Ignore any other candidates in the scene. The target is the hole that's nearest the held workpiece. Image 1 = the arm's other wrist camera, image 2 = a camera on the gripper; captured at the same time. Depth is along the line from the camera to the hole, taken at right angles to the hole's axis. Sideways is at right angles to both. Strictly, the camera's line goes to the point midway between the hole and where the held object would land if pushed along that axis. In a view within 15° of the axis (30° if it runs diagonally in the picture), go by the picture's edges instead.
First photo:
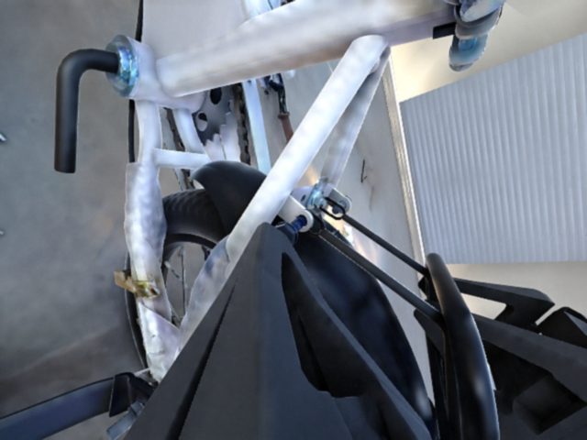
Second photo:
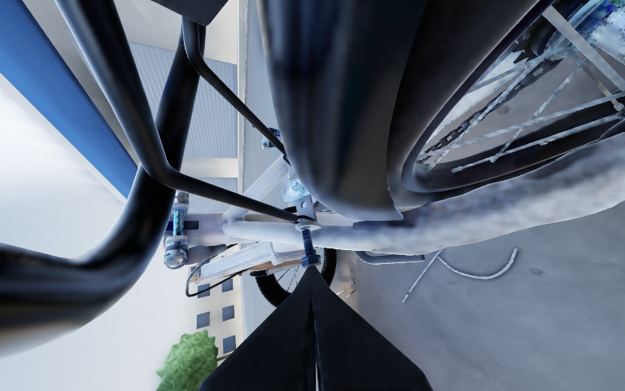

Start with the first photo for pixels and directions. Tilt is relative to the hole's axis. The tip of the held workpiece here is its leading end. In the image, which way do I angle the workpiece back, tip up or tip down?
Tip down
